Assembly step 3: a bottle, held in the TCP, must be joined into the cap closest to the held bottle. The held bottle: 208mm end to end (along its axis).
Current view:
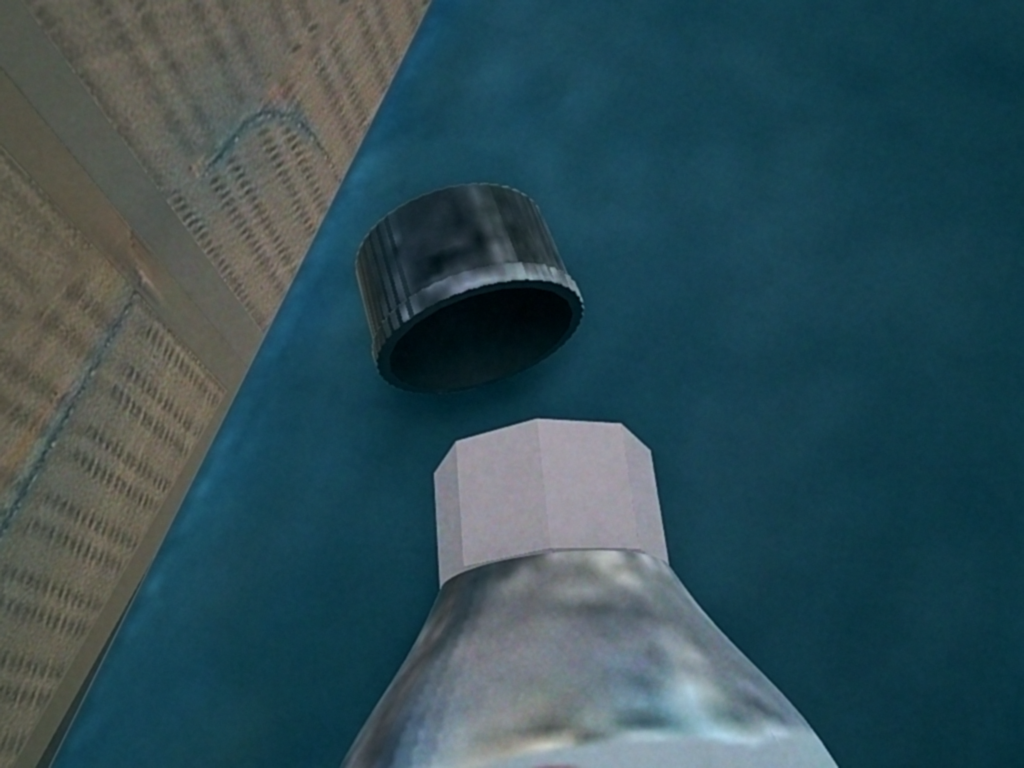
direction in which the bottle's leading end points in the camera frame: [-0.09, -0.90, 0.43]
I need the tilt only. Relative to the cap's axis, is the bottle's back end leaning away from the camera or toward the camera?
toward
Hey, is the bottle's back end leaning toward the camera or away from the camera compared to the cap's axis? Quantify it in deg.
toward, 2°
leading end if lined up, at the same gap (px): (535, 496)
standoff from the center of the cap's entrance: 2.62 cm
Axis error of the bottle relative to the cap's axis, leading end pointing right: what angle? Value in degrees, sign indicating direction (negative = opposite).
12
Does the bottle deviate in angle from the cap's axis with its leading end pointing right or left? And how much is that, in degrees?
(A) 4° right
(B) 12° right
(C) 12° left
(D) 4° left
B
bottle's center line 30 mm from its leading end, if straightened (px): (622, 692)
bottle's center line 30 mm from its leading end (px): (568, 703)
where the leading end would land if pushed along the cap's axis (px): (483, 294)
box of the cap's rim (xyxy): [390, 286, 571, 389]
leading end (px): (541, 461)
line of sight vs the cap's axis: 63°
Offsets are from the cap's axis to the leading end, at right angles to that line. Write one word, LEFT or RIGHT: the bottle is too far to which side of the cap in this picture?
RIGHT
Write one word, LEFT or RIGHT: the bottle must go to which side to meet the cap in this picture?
LEFT
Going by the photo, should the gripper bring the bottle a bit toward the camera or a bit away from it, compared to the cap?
A bit away from the camera, 13.9 mm.
